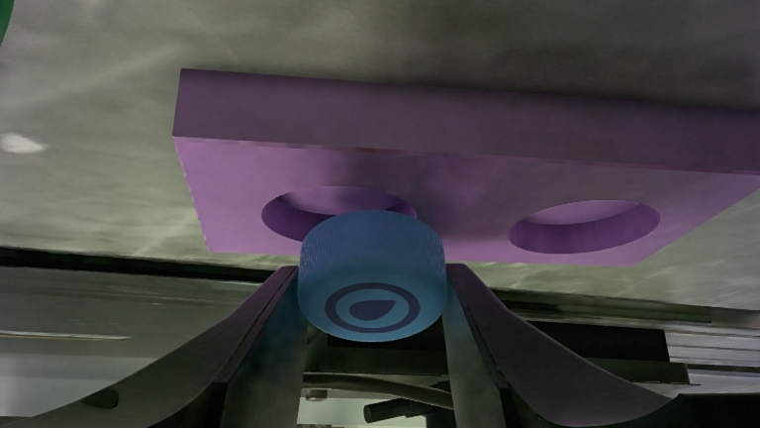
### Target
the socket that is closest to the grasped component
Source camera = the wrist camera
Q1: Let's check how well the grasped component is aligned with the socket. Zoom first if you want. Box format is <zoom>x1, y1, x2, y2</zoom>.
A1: <zoom>170, 30, 500, 360</zoom>
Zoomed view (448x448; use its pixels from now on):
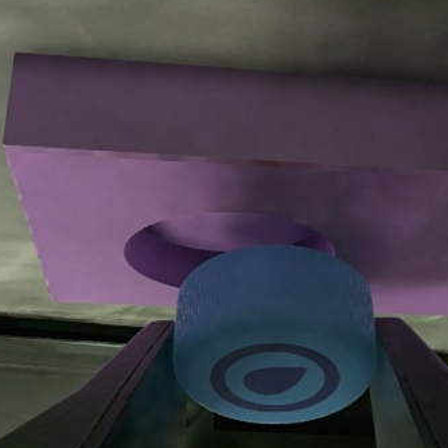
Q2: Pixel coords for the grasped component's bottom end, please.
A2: [274, 307]
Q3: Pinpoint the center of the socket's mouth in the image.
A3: [230, 257]
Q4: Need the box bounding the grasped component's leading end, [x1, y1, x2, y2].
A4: [176, 244, 372, 360]
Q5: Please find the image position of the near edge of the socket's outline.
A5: [227, 212]
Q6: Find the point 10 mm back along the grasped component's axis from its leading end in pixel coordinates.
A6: [274, 357]
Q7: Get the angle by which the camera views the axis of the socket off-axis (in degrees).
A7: 68
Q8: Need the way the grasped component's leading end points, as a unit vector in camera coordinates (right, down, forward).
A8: [-0.01, -0.76, 0.64]
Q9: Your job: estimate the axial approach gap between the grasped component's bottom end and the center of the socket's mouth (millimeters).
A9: 7.2
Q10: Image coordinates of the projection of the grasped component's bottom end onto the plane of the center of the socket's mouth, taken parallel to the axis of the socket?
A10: [274, 268]
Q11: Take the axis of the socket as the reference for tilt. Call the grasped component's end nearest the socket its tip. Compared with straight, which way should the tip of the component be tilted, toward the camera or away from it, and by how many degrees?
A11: Toward the camera, 17°
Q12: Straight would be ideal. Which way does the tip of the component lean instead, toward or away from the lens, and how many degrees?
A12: Away from the lens, 17°
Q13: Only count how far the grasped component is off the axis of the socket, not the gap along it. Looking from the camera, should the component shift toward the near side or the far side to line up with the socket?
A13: Near side
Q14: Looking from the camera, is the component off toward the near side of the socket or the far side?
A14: Far side
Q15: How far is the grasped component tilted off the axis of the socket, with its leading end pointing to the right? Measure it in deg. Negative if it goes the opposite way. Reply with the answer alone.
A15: +1
